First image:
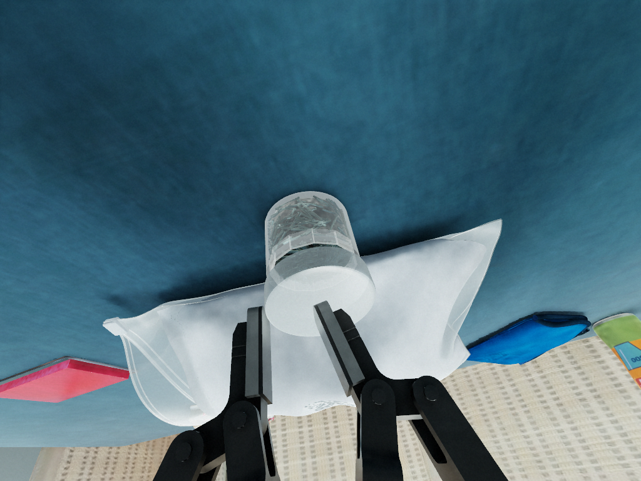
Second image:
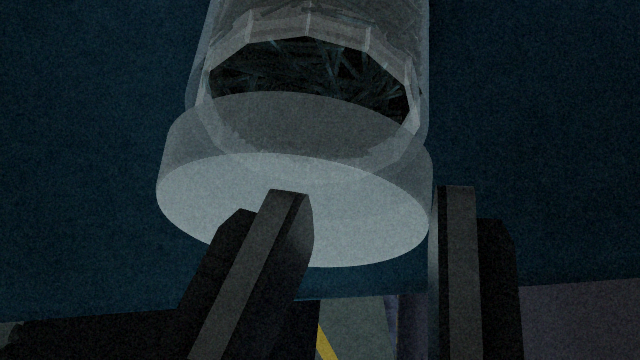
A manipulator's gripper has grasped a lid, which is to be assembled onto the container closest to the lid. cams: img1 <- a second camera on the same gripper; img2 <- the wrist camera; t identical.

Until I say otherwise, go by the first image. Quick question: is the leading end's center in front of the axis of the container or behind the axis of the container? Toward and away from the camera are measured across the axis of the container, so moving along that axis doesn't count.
in front
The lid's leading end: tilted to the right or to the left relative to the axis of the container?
left
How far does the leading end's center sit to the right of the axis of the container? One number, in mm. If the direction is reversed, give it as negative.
0.5
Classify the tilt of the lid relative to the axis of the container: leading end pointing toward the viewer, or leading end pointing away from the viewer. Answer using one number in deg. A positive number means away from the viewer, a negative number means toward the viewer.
10.4
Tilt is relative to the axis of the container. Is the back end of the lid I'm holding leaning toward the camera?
Yes.
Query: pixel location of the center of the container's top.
(314, 269)
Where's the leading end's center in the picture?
(317, 286)
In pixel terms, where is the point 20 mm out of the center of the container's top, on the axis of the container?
(319, 302)
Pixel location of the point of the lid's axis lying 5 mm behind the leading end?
(319, 294)
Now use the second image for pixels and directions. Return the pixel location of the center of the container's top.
(306, 116)
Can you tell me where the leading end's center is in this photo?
(299, 165)
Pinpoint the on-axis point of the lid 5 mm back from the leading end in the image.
(296, 187)
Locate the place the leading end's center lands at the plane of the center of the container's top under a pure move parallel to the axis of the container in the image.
(305, 122)
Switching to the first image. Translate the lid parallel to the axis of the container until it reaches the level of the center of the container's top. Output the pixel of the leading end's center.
(314, 267)
